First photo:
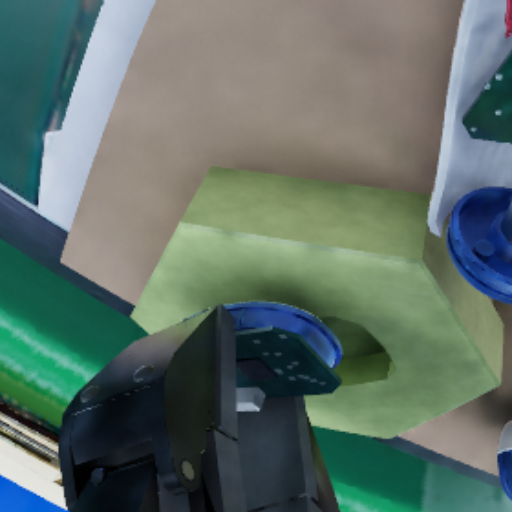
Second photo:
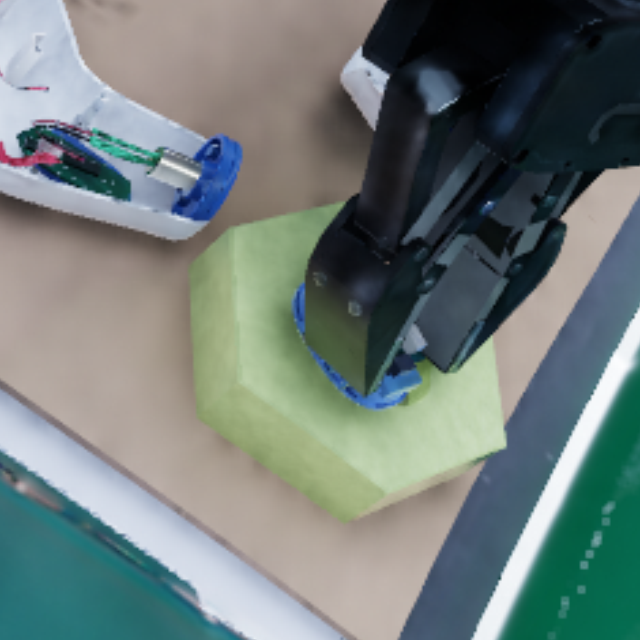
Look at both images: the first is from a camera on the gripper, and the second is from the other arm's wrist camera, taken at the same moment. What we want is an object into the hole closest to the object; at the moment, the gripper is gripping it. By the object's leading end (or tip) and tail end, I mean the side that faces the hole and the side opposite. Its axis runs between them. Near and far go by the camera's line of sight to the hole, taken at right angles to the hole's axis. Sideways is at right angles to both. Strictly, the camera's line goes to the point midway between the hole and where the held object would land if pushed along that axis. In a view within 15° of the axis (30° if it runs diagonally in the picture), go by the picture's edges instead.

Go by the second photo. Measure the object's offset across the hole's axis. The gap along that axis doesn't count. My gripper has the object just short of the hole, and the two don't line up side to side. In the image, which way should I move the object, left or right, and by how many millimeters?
Right, 2 mm
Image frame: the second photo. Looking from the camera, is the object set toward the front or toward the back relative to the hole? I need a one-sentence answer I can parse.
It is set toward the front.
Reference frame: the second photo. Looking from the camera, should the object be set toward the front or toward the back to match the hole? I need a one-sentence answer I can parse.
It should be set toward the back.
